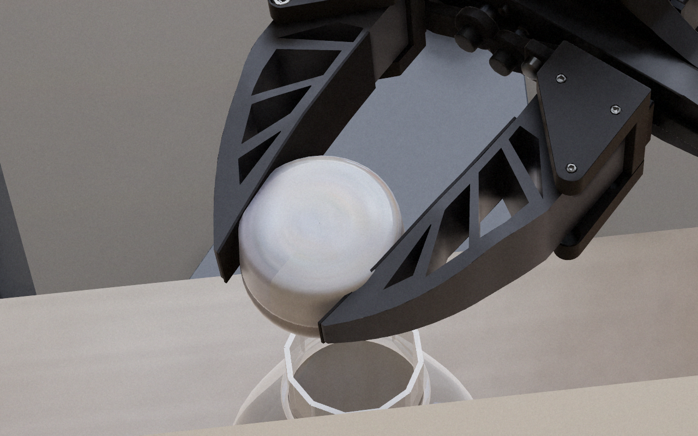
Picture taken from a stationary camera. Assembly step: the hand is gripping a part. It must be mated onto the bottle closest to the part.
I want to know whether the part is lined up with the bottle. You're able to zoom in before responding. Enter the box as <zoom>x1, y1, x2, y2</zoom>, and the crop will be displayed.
<zoom>170, 86, 520, 436</zoom>
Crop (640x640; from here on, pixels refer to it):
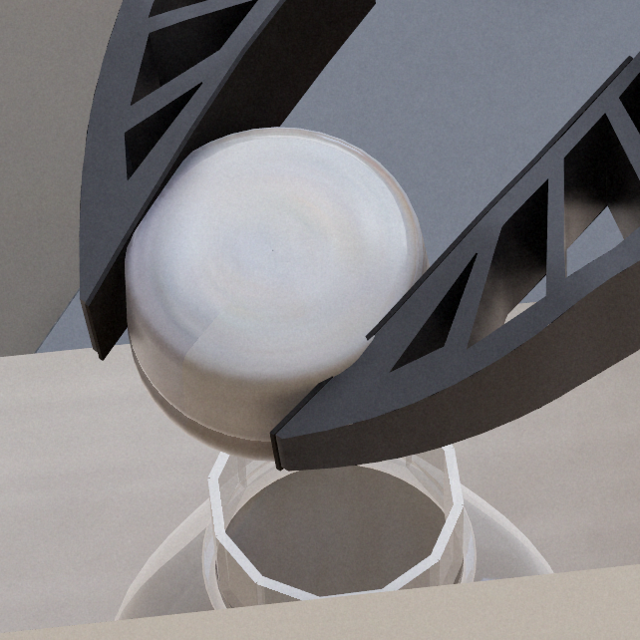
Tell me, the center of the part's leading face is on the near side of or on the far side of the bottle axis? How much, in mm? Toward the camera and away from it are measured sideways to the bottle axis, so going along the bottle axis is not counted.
far side, 11 mm
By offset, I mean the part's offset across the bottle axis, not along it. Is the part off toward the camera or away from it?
away
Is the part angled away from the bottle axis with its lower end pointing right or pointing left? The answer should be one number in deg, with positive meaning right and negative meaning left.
2.4
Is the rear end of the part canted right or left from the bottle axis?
left
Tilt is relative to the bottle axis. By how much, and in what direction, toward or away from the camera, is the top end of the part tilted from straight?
3.0° toward the camera
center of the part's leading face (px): [283, 325]
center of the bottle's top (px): [336, 491]
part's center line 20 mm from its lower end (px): [273, 253]
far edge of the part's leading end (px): [278, 192]
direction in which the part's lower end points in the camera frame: [0.06, 0.48, 0.87]
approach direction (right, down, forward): [0.02, 0.53, 0.85]
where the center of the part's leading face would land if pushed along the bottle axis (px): [288, 425]
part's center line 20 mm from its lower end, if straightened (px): [279, 245]
